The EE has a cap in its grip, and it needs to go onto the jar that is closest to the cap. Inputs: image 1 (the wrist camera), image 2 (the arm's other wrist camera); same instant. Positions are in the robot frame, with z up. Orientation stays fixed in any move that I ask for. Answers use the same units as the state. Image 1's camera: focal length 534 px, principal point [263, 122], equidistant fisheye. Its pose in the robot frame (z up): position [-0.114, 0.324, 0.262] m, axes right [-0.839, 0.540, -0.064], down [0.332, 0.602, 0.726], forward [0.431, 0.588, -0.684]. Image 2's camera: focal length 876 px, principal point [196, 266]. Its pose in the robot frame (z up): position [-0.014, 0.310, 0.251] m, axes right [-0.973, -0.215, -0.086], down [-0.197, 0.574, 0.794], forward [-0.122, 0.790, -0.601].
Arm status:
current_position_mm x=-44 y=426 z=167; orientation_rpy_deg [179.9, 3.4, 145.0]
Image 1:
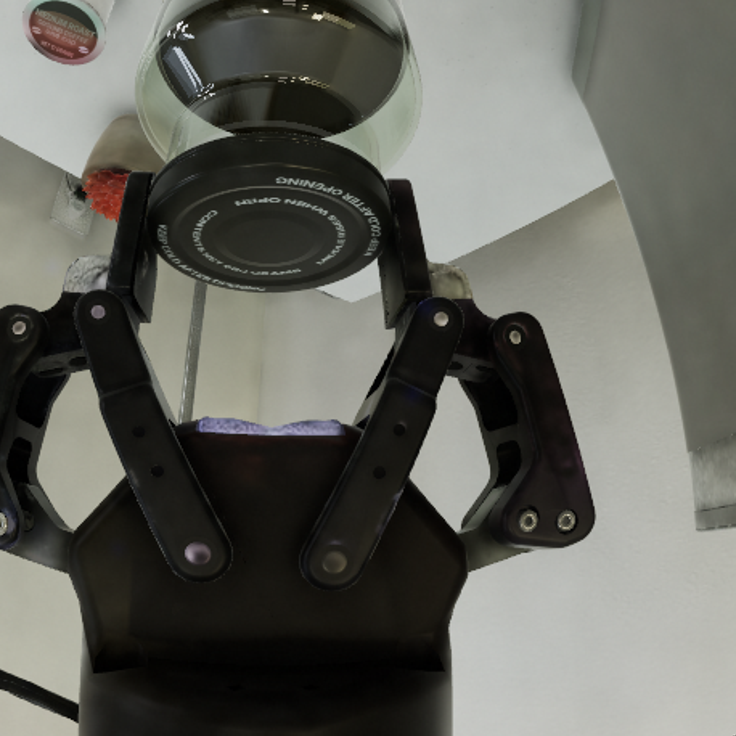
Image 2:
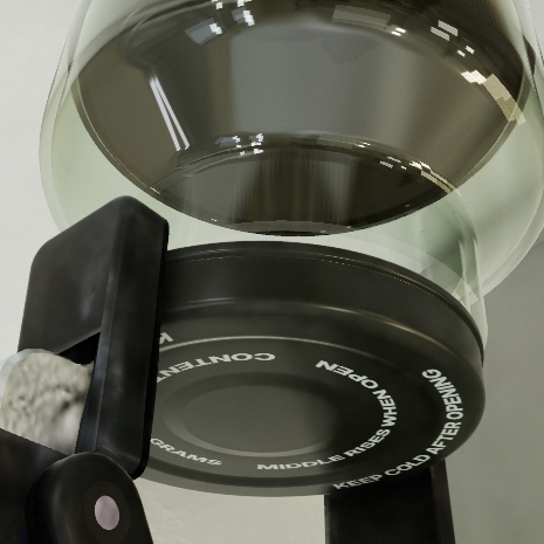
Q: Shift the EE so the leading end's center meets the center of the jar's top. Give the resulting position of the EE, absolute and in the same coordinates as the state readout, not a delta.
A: x=-47 y=422 z=165
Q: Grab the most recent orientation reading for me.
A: [179.9, 3.4, 145.0]
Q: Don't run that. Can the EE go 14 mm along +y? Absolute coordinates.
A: x=-44 y=440 z=167
